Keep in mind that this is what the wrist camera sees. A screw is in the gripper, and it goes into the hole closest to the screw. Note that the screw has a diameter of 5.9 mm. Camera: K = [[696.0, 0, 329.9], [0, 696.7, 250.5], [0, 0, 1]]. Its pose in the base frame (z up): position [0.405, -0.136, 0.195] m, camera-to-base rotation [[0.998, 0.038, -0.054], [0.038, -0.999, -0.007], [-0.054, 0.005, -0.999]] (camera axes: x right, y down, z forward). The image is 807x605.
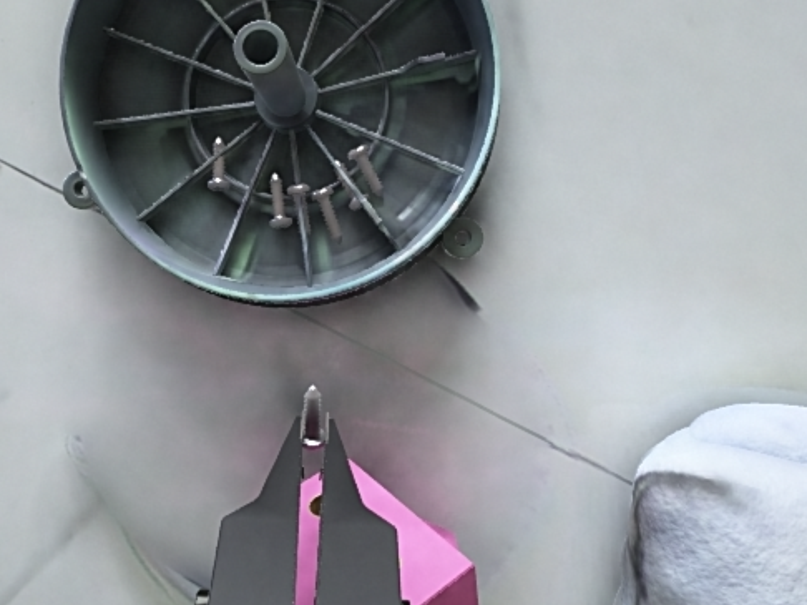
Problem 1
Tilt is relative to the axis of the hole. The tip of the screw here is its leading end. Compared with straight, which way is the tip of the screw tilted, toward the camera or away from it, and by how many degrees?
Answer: Away from the camera, 3°
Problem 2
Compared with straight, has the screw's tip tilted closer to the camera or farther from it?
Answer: Farther from the camera.
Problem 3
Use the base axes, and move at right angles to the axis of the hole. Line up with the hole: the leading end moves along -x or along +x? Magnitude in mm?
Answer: -x, 1.0 mm
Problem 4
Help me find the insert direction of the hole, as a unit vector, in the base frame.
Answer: [0.16, -0.90, -0.41]
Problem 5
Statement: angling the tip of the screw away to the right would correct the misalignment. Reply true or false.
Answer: true
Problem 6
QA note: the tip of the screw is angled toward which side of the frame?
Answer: Left
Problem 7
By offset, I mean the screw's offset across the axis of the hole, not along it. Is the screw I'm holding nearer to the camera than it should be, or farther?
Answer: It's nearer than it should be.
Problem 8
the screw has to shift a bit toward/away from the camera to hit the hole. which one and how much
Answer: away, 3.5 mm
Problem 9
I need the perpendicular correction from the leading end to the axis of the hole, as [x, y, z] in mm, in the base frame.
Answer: [-1.0, 1.2, -3.1]
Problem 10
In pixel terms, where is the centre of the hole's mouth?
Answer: [323, 505]
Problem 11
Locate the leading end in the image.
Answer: [312, 444]
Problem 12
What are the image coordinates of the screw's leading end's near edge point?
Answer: [314, 453]
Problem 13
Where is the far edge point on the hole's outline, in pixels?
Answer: [321, 494]
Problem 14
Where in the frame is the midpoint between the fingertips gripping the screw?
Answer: [313, 411]
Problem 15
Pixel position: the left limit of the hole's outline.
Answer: [309, 508]
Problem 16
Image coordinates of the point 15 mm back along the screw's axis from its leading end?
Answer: [312, 387]
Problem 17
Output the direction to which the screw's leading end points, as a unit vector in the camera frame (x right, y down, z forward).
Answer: [-0.01, 0.90, 0.44]
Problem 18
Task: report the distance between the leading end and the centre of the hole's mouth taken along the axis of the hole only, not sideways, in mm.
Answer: 20.8 mm
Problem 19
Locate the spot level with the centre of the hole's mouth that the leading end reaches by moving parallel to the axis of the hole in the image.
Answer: [327, 515]
